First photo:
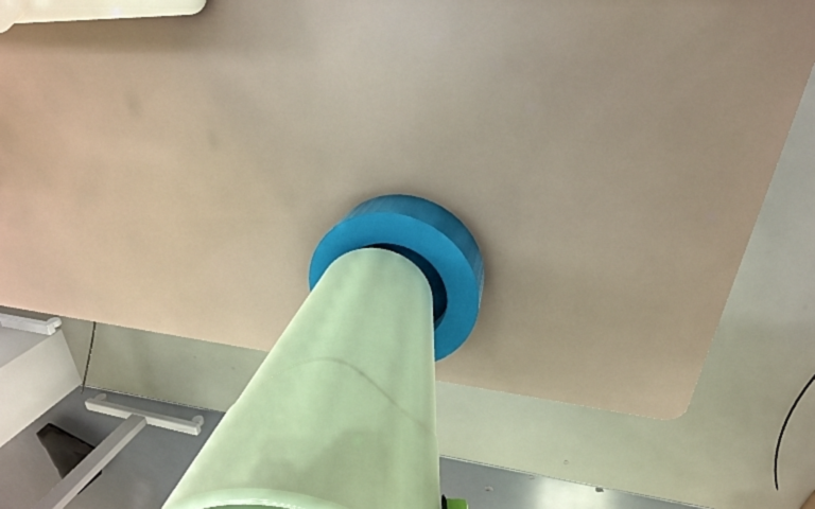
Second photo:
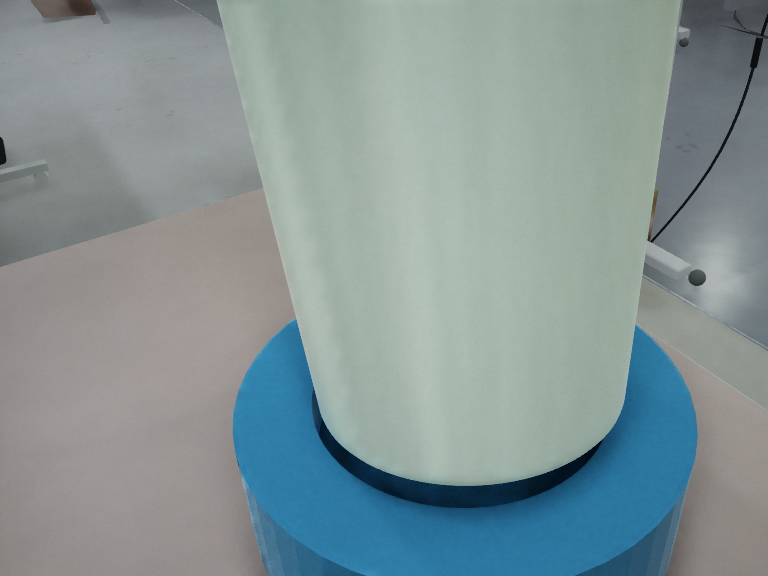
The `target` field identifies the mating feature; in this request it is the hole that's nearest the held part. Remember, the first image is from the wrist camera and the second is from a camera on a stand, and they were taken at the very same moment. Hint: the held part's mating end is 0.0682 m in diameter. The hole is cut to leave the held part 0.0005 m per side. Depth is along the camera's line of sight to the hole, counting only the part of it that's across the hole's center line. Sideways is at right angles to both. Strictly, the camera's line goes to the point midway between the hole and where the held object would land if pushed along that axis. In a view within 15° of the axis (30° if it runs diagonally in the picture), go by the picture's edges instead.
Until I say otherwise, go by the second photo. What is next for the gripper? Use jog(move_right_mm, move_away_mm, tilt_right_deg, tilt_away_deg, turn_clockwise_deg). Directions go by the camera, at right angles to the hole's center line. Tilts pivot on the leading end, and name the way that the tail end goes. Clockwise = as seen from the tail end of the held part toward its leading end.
jog(-2.6, 6.8, 3, -8, 0)
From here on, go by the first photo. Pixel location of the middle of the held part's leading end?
x=376, y=296
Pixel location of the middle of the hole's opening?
x=390, y=295
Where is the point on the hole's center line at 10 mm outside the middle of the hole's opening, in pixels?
x=385, y=304
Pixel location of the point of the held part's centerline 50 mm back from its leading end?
x=360, y=350
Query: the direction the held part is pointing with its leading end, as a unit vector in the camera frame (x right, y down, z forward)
[0.09, -0.46, 0.89]
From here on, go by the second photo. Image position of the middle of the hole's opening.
x=458, y=389
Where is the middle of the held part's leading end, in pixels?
x=469, y=389
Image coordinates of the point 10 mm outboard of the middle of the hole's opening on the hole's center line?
x=458, y=357
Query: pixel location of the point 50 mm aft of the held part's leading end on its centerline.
x=454, y=175
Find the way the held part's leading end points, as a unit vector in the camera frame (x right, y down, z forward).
[0.11, 0.89, 0.44]
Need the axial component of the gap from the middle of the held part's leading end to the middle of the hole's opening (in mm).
6 mm
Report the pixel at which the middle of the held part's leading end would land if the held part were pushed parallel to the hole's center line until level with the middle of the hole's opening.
x=469, y=410
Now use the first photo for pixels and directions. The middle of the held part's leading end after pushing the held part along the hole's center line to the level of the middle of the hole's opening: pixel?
x=379, y=291
